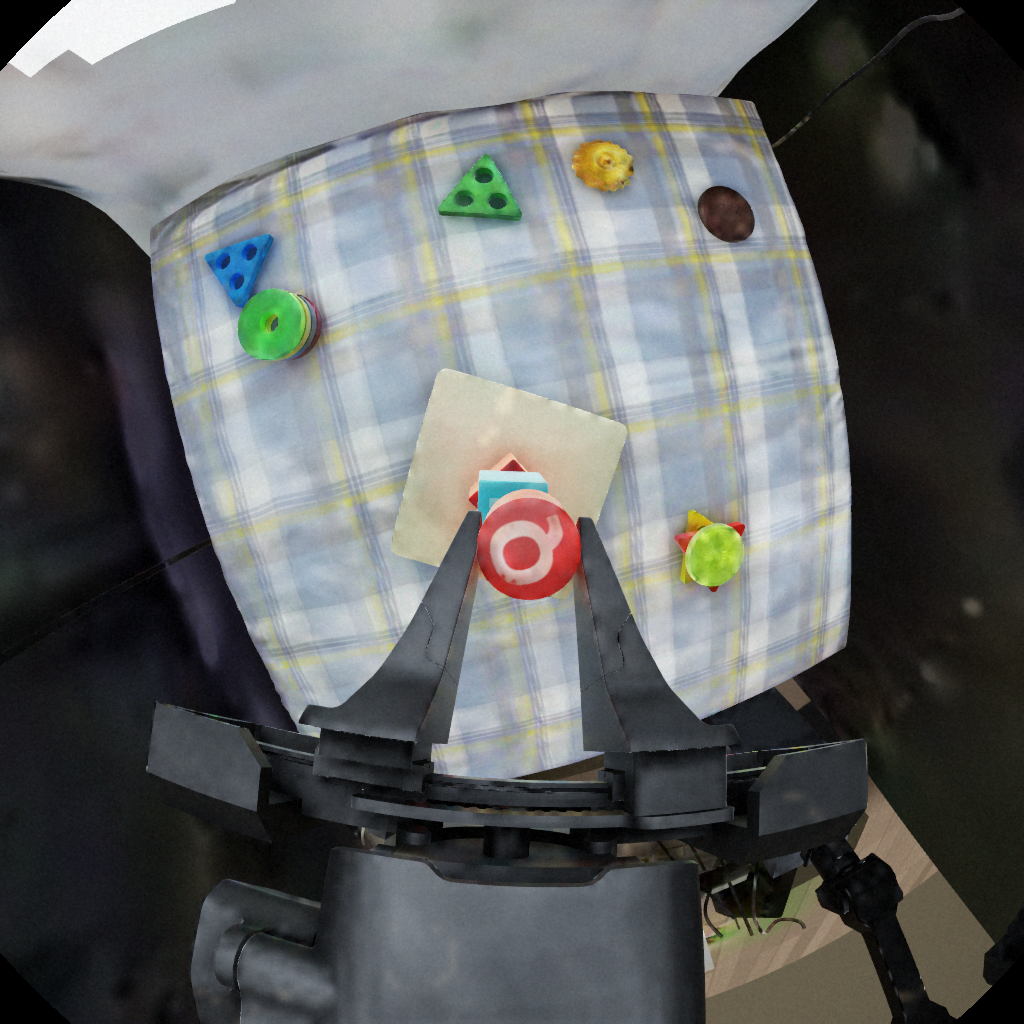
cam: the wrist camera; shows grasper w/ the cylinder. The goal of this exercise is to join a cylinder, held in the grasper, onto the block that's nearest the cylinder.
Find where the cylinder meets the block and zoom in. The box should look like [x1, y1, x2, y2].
[430, 430, 620, 620]
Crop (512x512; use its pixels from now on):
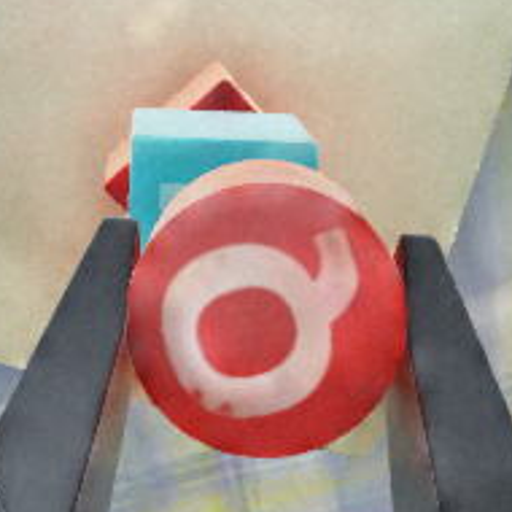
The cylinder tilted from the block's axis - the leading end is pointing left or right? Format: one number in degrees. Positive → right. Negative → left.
+4
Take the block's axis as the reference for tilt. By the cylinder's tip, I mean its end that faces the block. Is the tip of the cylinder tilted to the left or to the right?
The tip is tilted to the right.
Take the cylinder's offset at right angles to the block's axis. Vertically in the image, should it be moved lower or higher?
Lower
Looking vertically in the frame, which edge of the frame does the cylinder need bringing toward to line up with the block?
The bottom edge
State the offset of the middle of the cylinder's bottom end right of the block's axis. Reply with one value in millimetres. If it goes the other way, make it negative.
+3.3
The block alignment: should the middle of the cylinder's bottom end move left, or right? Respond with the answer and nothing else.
Left
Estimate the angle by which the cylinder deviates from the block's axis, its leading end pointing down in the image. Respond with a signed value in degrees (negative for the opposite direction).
+5
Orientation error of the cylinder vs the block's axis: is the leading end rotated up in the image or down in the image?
Down
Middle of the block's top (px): [221, 232]
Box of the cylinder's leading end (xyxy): [145, 159, 380, 390]
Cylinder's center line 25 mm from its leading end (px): [266, 318]
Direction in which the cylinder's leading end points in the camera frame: [0.02, -0.14, 0.99]
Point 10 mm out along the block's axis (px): [225, 248]
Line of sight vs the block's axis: 14°
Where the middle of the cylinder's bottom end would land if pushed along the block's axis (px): [242, 218]
